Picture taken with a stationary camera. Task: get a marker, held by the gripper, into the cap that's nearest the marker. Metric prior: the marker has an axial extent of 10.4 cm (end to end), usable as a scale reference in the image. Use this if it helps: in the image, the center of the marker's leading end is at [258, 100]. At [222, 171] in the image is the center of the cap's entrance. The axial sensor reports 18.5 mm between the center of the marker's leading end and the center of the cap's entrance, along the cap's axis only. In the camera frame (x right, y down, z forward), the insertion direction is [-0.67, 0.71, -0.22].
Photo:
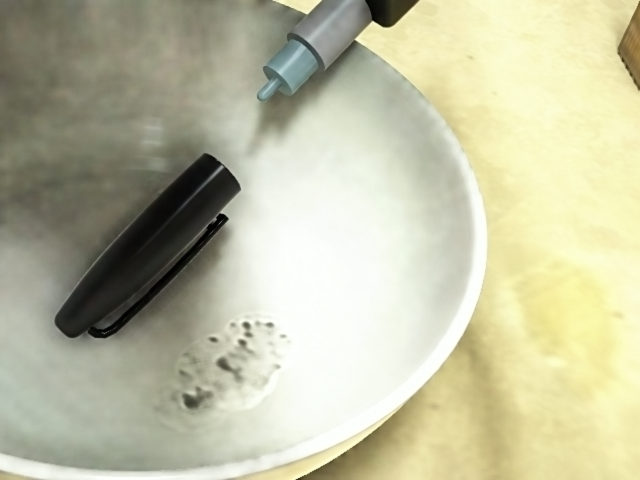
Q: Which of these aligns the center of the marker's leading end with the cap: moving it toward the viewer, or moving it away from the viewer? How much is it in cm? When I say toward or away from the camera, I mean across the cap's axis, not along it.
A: 0.12 cm toward
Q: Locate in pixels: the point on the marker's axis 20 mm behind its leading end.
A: [314, 43]
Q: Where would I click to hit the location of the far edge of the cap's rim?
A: [219, 174]
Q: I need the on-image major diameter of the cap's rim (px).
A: 46
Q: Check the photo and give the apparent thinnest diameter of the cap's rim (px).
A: 9
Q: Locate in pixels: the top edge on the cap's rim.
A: [206, 154]
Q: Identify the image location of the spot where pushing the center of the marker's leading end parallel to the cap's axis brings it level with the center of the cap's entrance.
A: [203, 154]
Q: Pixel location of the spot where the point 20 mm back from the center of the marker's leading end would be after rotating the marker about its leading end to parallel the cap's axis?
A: [315, 44]
